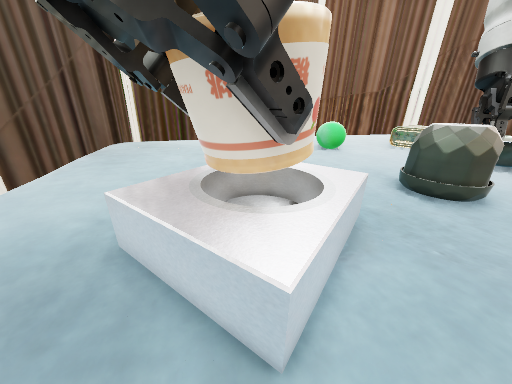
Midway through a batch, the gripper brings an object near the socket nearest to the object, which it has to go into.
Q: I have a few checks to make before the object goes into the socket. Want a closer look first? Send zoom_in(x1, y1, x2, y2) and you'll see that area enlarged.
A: zoom_in(170, 80, 390, 300)
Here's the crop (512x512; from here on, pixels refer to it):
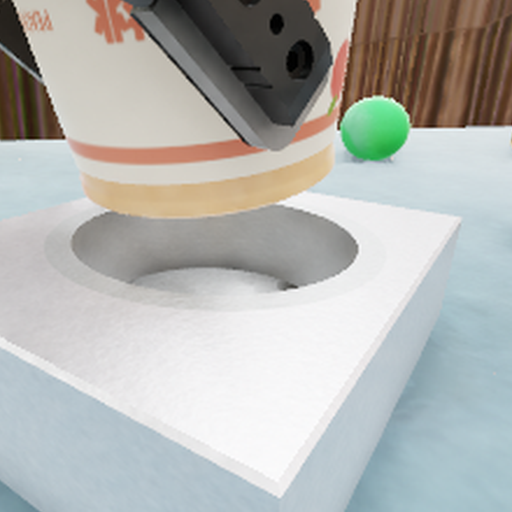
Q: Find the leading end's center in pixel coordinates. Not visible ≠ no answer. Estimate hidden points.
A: [206, 168]
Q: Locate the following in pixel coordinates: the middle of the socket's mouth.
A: [213, 233]
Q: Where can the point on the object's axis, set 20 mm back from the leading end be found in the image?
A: [199, 99]
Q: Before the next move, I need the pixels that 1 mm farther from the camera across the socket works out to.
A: 1.1
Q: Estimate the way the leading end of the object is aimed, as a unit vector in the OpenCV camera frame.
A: [0.11, 0.87, 0.48]
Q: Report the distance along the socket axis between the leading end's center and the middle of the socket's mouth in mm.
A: 18.9 mm
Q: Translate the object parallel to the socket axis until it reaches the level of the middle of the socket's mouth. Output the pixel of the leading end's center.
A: [205, 227]
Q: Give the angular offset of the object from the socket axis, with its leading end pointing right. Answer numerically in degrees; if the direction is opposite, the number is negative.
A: 7
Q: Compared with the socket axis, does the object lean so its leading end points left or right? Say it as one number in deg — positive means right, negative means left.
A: 7
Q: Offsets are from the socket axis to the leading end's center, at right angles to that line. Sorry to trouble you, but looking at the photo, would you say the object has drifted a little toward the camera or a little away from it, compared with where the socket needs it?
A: away
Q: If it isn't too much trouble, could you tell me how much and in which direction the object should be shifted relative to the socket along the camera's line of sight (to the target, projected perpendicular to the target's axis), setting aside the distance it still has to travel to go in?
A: 5.0 mm toward the camera
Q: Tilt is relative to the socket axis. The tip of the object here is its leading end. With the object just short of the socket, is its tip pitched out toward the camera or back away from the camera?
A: Back away from the camera
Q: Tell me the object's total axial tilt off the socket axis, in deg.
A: 10°
